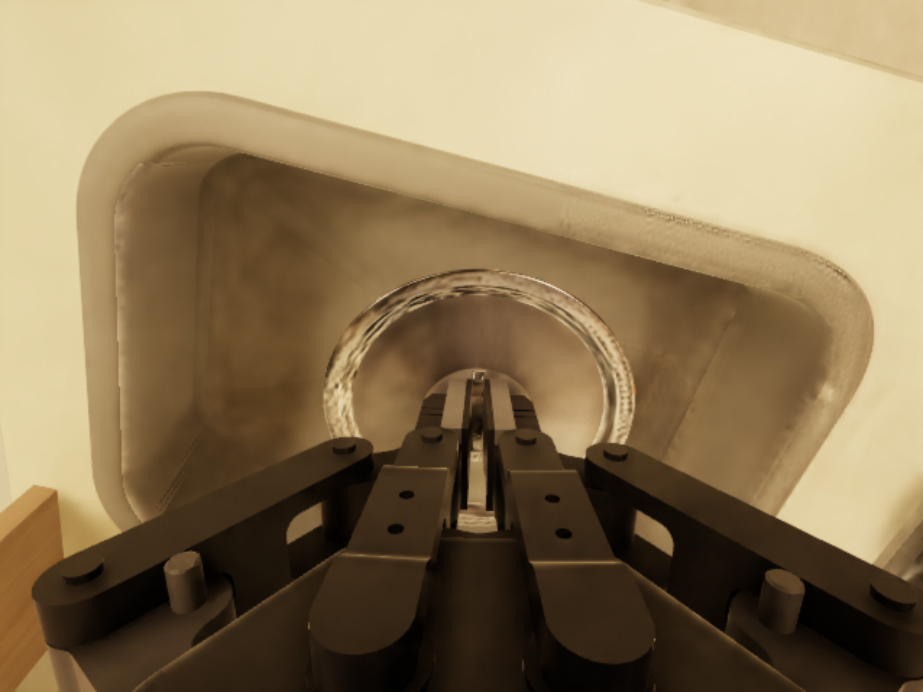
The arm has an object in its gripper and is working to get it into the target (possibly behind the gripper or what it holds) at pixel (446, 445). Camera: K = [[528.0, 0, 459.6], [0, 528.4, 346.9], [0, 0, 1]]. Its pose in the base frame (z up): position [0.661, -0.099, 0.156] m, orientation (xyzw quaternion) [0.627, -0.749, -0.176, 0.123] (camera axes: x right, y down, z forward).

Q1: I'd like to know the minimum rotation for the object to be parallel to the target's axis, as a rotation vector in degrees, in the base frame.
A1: [1, 4, 0]
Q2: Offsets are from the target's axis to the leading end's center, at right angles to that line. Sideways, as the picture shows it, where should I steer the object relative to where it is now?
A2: Further left
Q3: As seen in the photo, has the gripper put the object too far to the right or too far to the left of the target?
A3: It has put it too far to the right.
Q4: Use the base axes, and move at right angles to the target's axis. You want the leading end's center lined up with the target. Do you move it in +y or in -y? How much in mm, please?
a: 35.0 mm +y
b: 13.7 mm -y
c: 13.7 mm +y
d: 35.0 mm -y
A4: c
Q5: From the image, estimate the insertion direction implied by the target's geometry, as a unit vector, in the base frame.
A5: [0.00, 0.00, -1.00]
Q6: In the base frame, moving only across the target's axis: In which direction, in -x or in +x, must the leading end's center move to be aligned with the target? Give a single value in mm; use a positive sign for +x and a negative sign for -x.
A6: -15.3
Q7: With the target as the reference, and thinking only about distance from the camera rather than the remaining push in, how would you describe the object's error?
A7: Closer to the camera than the target
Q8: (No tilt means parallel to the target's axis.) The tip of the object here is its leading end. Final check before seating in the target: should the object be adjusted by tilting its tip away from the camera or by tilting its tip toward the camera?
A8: It should be adjusted by tilting its tip 4° away from the camera.
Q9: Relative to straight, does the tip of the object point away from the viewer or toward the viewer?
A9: toward
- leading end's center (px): (477, 409)
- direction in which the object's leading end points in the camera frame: [0.04, -0.48, 0.88]
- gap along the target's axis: 4.9 mm
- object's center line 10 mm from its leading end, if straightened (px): (477, 427)
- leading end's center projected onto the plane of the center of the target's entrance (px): (477, 402)
